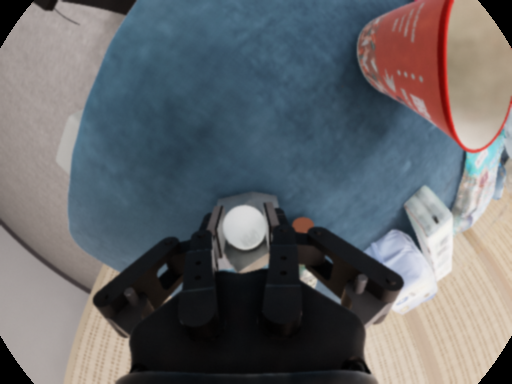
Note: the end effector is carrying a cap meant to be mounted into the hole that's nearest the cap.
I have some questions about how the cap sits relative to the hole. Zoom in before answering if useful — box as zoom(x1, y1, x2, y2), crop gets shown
zoom(200, 180, 300, 280)
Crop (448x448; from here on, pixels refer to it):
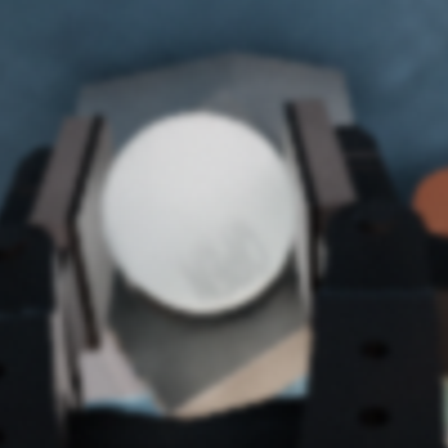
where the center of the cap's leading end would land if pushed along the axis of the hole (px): [209, 243]
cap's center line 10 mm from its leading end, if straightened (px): [194, 189]
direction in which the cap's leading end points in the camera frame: [0.01, 0.32, 0.95]
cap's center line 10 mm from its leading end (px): [199, 213]
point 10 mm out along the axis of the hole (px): [200, 215]
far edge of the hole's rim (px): [189, 175]
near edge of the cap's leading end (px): [229, 308]
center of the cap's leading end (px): [203, 222]
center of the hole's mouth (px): [208, 245]
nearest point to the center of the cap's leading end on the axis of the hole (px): [202, 223]

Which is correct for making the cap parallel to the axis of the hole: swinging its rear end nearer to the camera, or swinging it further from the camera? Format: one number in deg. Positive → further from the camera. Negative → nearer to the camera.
23.6

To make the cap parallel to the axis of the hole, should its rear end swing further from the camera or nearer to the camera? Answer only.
further
